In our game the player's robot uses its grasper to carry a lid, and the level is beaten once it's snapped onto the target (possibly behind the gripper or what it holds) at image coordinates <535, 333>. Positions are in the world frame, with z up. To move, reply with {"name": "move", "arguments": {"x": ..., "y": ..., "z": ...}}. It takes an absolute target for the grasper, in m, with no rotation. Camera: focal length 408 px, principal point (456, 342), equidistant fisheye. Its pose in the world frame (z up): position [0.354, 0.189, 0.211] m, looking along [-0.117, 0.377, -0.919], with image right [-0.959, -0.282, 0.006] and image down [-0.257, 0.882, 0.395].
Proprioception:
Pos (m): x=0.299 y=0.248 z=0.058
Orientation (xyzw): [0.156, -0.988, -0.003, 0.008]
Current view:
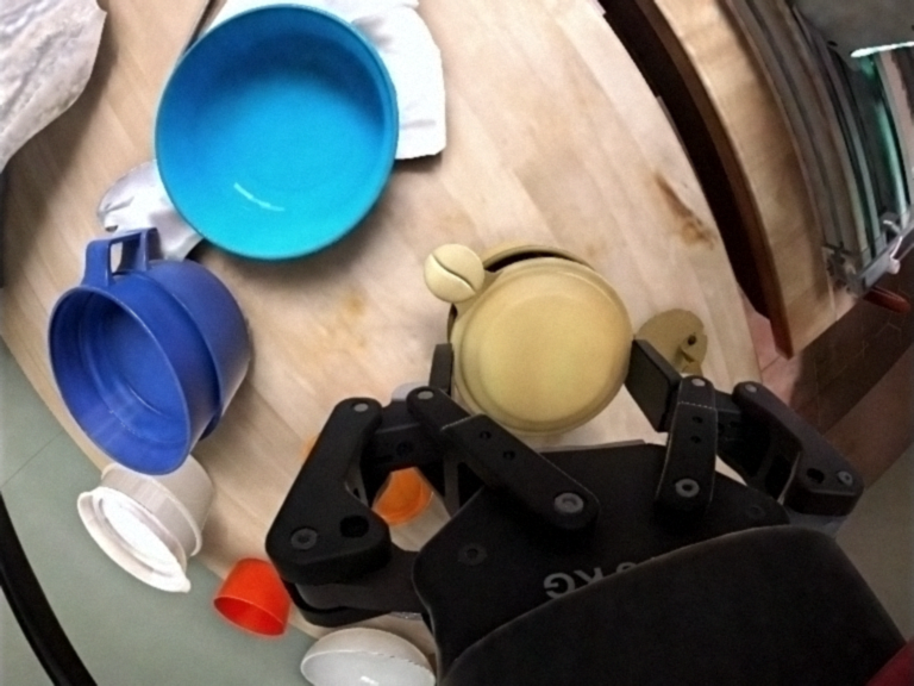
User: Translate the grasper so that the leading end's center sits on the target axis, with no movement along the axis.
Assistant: {"name": "move", "arguments": {"x": 0.303, "y": 0.243, "z": 0.058}}
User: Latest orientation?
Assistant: [0.156, -0.988, -0.003, 0.008]
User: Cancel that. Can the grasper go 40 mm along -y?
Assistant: {"name": "move", "arguments": {"x": 0.299, "y": 0.208, "z": 0.058}}
